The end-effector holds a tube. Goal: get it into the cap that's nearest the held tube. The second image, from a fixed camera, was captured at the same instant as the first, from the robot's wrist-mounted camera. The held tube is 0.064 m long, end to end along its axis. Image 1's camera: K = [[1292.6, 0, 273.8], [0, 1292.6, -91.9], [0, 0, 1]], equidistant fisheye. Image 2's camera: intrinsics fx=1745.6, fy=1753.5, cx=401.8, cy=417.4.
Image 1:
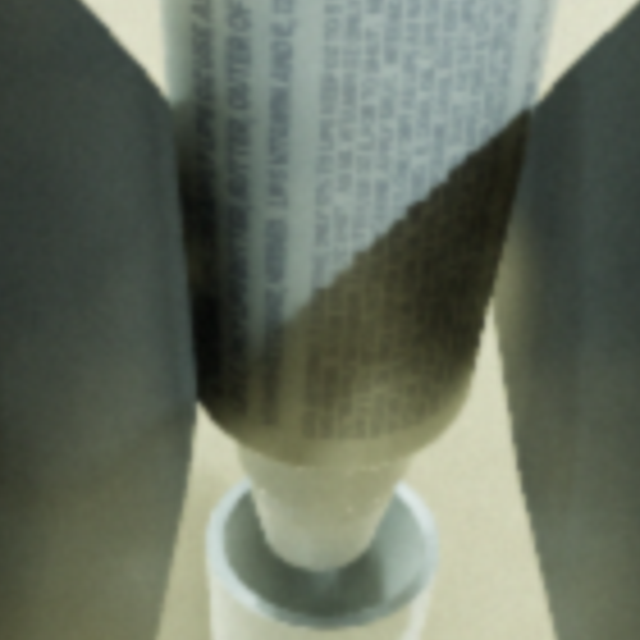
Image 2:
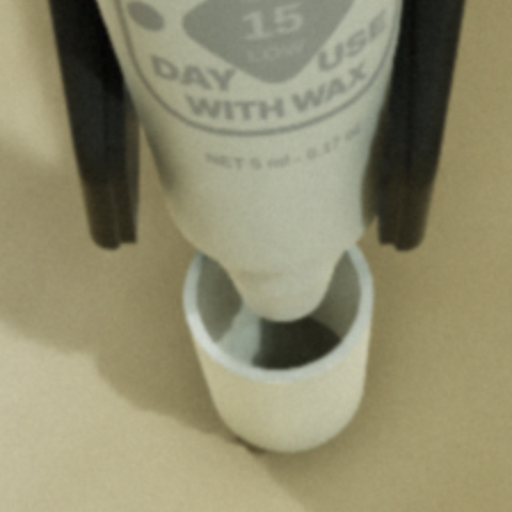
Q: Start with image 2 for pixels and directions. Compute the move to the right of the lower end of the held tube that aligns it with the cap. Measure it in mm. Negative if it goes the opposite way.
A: -0.5
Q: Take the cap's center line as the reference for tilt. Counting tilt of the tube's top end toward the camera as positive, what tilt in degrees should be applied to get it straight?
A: 4°
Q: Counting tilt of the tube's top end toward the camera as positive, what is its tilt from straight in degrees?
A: -4°
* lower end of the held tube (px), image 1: (317,532)
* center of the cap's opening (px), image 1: (323,539)
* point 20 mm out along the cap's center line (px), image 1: (346,305)
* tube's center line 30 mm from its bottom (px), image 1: (350,166)
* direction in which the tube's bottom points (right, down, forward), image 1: [-0.03, 0.90, 0.44]
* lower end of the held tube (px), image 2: (283,286)
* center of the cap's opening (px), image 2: (278,293)
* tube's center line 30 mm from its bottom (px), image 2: (261,55)
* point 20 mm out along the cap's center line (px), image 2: (262,172)
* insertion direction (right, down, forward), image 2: [-0.01, 0.35, 0.94]
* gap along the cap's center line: 0.9 mm
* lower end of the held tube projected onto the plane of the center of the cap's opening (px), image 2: (284,291)
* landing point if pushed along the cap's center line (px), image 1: (316,541)
